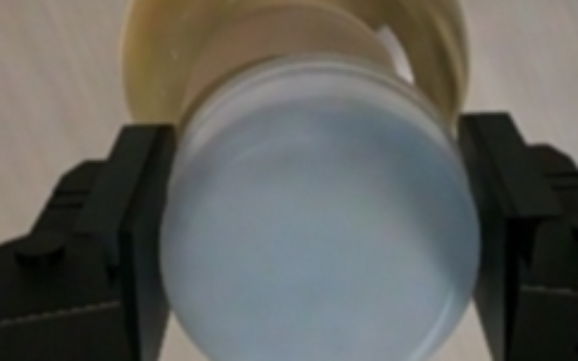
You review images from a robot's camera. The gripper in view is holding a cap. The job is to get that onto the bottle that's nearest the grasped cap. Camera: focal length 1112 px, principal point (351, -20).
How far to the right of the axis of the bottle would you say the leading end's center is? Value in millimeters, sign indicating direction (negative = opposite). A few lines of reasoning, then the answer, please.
Leading end at (318, 195), bottle at (292, 171)
Gap along the axis ≈ 4.1 mm
Pushed straight on, it lands at (318, 182)
Its miss has a component of 25.7 px right
Scale that way ≈ 7.05 px/mm
Offset = 25.7 / 7.05 = 3.6 mm
Answer: 3.6
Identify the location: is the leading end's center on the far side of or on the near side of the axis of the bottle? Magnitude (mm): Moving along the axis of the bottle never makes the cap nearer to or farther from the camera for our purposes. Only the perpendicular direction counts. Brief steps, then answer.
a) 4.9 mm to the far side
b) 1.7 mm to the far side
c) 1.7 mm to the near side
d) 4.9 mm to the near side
Leading end at (318, 195), bottle at (292, 171)
Gap along the axis ≈ 4.1 mm
Pushed straight on, it lands at (318, 182)
Its miss has a component of 10.7 px to the far side
Scale that way ≈ 6.44 px/mm
Offset = 10.7 / 6.44 = 1.7 mm
Answer: b
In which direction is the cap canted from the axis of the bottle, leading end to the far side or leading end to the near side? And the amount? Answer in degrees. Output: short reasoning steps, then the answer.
Leading end at (318, 195)
20 mm back along its center line: (321, 258)
If it were straight, that would be at (319, 270)
The difference has a component of 11.9 px to the near side
At about 7.37 px/mm, that's 11.9 / 7.37 = 1.6 mm
Its rear end leans asin(1.6 / 20) = 5° that way, so its leading end points to the far side
Answer: 5° to the far side
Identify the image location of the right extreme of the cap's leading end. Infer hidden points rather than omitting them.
(465, 195)
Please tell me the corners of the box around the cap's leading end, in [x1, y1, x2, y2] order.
[169, 51, 465, 331]
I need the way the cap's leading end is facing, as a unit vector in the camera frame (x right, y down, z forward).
[-0.05, -0.19, 0.98]
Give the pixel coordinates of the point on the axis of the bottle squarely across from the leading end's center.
(292, 184)
